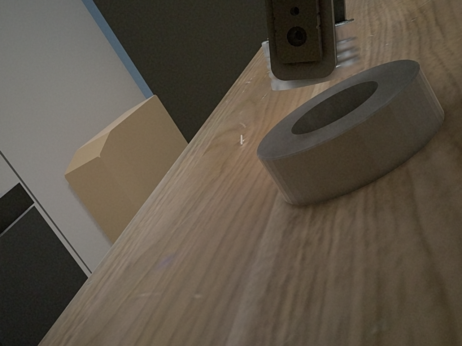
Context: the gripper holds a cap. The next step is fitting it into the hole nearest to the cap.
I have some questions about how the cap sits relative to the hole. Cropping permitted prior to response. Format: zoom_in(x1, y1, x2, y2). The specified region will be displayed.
zoom_in(250, 0, 430, 180)
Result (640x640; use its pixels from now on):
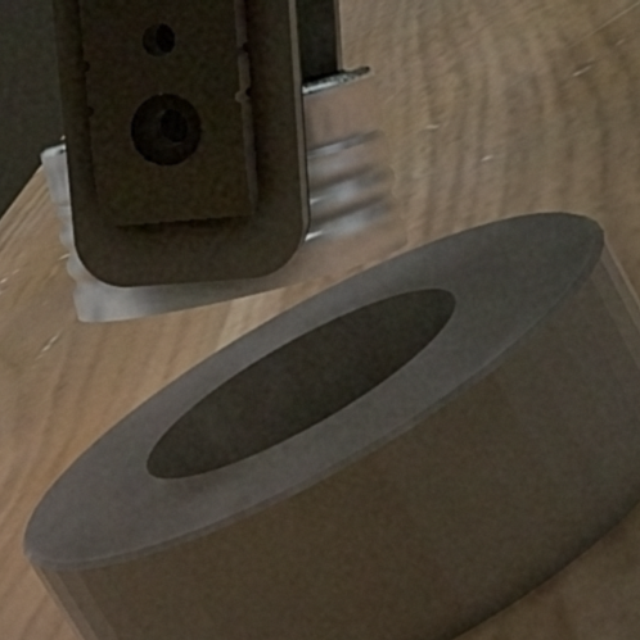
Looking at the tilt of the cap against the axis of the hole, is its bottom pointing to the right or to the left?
Left
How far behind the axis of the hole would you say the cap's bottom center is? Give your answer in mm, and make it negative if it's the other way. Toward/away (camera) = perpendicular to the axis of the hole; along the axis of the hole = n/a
-0.2
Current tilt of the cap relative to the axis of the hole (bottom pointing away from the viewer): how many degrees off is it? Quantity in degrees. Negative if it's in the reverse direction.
-5
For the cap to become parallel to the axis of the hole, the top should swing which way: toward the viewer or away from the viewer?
Toward
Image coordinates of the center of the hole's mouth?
(297,382)
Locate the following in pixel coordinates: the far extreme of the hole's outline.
(277,348)
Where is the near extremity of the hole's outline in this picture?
(320,422)
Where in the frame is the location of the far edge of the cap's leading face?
(228,266)
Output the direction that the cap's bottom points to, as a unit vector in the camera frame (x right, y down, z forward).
[0.24, 0.95, 0.21]
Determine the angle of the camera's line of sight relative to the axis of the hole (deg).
76 deg
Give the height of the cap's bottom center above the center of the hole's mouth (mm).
12.8 mm
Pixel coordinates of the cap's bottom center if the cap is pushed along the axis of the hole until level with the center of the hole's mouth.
(299,381)
